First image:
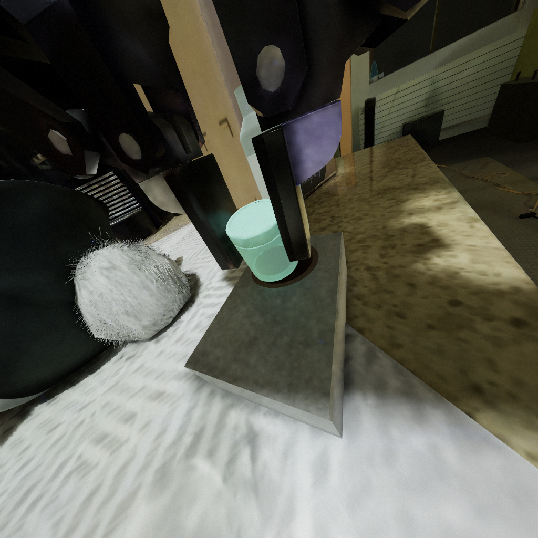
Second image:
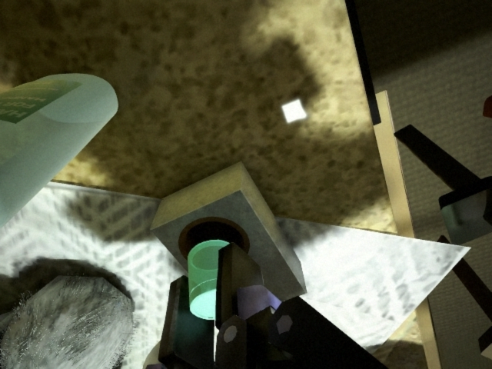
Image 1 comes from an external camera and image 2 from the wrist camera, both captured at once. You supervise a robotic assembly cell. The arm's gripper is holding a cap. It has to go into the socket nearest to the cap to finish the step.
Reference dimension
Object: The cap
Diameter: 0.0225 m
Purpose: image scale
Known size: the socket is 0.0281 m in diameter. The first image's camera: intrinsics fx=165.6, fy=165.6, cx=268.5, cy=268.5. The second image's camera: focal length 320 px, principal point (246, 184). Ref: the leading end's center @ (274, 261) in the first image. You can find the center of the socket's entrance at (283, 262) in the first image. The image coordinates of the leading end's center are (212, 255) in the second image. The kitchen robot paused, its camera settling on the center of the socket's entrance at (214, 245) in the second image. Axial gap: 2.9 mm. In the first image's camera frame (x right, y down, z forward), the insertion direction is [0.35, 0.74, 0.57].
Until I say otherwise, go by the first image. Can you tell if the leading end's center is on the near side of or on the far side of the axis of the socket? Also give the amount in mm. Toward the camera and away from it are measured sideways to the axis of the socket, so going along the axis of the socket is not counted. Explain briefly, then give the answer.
The first image: leading end at (274, 261), socket at (283, 262)
The second image: leading end at (212, 255), socket at (214, 245)
Let g be the gap along the axis, d the offset away from the first image's camera, and s the offset to the right in the first image
s ≈ -3.6 mm
In the first image it looks 1.7 mm out along the axis: 0.82 g + 0.57 d + 0.02 s = 1.7
In the second image it looks -0.4 mm across the axis (right is positive): -0.92 d + 0.4 s = -0.4
Solving: g = 2.9 mm, d = -1.1 mm
=> Near side, 1.1 mm
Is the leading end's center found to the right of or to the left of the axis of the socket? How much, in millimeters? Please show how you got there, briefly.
Leading end at (274, 261), socket at (283, 262)
Gap along the axis ≈ 2.9 mm
Pushed straight in, it lands at (276, 266)
Its miss has a component of 7.5 px left
Scale that way ≈ 2.09 px/mm
Offset = 7.5 / 2.09 = 3.6 mm
=> Left, 3.6 mm
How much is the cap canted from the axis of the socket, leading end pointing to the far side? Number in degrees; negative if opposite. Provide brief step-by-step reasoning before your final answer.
If it were straight, the cap would be seen about 57° from end-on
It's seen about 45° from end-on
Its rear end leans 57 - 45 = 12° to the near side, so its leading end points to the far side
=> +12
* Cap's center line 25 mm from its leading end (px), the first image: (253, 217)
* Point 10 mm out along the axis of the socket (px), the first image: (276, 245)
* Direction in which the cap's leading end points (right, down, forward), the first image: [0.33, 0.60, 0.73]
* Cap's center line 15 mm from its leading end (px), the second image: (215, 283)
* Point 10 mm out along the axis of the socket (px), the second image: (212, 260)
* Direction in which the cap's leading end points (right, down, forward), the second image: [-0.17, -0.62, 0.77]
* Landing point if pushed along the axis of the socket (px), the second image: (212, 251)
